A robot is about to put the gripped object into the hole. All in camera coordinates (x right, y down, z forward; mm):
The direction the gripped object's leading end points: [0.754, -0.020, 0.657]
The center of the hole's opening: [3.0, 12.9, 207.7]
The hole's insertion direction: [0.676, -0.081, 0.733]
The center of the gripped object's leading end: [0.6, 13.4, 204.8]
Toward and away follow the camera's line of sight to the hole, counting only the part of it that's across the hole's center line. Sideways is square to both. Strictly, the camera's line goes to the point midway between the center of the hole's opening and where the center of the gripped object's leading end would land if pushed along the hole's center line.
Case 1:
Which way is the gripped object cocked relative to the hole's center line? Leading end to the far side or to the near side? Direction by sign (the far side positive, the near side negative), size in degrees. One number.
-6
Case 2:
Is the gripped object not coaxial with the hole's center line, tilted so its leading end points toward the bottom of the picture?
Yes
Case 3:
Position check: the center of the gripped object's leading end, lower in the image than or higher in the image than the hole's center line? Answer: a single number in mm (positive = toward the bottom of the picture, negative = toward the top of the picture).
0
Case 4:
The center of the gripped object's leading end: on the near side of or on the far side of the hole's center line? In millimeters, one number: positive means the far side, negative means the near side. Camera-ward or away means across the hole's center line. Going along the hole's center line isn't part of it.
0
